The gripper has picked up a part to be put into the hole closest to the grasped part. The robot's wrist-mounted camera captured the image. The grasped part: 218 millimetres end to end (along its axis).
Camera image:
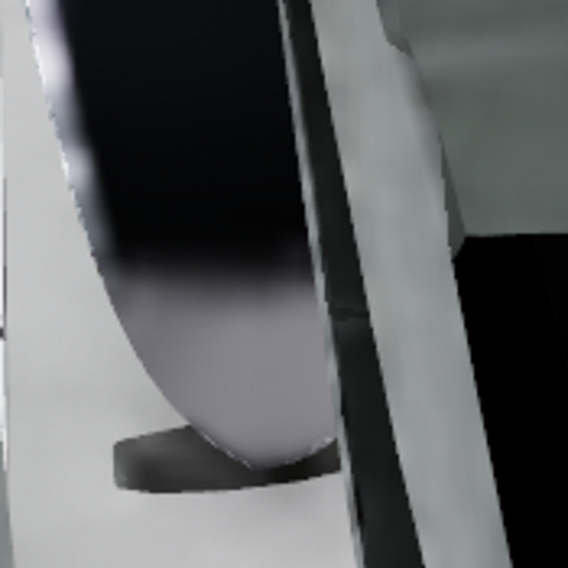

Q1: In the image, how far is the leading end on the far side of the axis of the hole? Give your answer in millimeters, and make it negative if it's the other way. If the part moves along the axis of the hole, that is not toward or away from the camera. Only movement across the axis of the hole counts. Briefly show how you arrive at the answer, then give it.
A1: Leading end at (273, 464), hole at (242, 452)
Gap along the axis ≈ 0.2 mm
Pushed straight in, it lands at (273, 465)
Its miss has a component of 17.5 px to the near side
Scale that way ≈ 11.07 px/mm
Offset = 17.5 / 11.07 = 1.6 mm
Final answer: -1.6

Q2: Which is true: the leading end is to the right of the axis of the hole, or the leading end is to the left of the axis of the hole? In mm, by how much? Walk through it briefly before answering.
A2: Leading end at (273, 464), hole at (242, 452)
Gap along the axis ≈ 0.2 mm
Pushed straight in, it lands at (273, 465)
Its miss has a component of 28.3 px right
Scale that way ≈ 12.3 px/mm
Offset = 28.3 / 12.3 = 2.3 mm
Final answer: 2.3 mm right

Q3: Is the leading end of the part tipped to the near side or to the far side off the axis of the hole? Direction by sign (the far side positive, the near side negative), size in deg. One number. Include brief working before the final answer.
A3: Leading end at (273, 464)
50 mm back along its center line: (240, 239)
If it were straight, that would be at (214, 99)
The difference has a component of 133.4 px to the near side
At about 13.62 px/mm, that's 133.4 / 13.62 = 9.8 mm
Its tail end leans asin(9.8 / 50) = 11° that way, so its leading end points to the far side
Final answer: 11

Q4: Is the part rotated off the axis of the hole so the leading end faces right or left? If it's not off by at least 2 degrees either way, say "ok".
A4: ok
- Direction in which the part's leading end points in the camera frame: [0.07, 0.39, 0.92]
